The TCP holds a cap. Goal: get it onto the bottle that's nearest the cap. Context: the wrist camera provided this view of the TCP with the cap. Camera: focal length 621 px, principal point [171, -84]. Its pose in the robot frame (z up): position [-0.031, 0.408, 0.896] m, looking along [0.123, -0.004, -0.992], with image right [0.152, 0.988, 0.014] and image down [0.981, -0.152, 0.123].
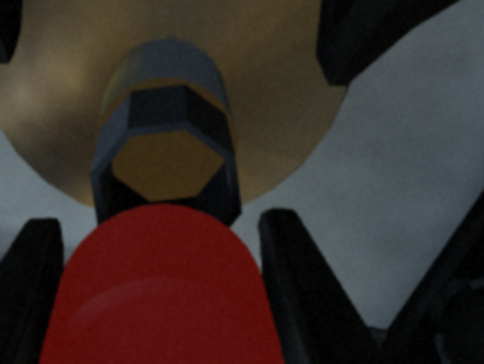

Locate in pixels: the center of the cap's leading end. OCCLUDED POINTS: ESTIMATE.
[161, 300]
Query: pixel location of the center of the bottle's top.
[166, 194]
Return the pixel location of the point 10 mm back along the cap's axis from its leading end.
[161, 346]
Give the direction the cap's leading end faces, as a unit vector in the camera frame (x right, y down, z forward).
[-0.02, -0.01, 1.00]
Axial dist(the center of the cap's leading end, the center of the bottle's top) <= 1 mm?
No
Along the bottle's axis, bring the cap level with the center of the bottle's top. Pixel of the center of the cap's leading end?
[161, 254]
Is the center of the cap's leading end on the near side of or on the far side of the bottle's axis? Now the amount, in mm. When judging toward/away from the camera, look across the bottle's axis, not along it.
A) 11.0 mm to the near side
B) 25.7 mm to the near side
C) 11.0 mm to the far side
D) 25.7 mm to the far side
C
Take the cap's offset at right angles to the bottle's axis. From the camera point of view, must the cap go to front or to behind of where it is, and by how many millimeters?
To front, 11.0 mm
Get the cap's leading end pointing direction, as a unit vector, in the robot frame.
[0.11, -0.02, -0.99]
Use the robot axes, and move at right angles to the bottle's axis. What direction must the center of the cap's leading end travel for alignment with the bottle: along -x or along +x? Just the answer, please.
-x
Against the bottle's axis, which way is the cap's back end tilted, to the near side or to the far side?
Near side
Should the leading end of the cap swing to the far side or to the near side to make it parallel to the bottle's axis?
Near side
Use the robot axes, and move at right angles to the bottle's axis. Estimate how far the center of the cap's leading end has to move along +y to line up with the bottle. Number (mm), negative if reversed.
+2.5
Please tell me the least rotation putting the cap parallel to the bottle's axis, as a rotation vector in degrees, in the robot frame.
[1, 6, 0]
